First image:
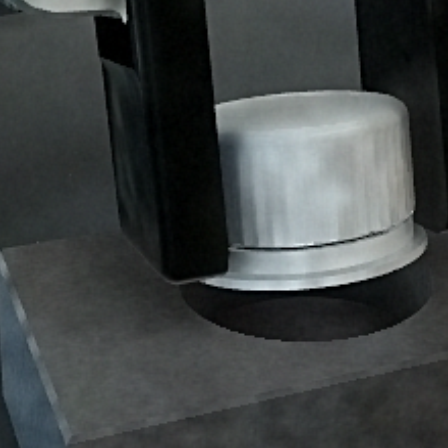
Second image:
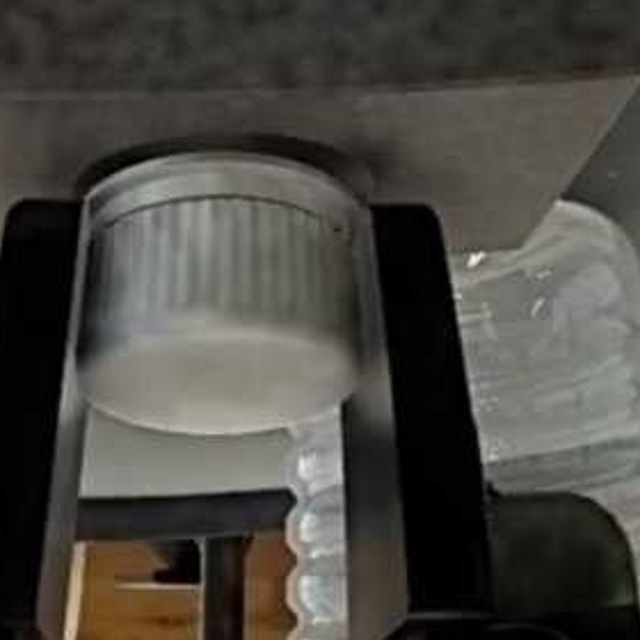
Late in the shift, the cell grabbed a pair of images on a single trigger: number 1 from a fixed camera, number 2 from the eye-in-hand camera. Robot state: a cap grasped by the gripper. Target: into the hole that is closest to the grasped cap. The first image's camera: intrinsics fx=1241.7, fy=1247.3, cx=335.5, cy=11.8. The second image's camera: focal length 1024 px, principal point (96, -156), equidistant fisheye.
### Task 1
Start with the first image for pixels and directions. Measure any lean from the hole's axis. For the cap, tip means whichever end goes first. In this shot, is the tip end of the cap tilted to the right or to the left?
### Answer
It's tilted to the right.
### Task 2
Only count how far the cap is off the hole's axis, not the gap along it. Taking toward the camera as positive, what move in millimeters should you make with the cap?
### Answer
-0.7 mm
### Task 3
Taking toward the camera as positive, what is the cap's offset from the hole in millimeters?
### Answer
0.7 mm
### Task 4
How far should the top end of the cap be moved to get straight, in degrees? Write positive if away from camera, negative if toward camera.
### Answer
-9°
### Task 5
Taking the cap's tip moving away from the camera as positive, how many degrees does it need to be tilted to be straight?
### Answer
9°
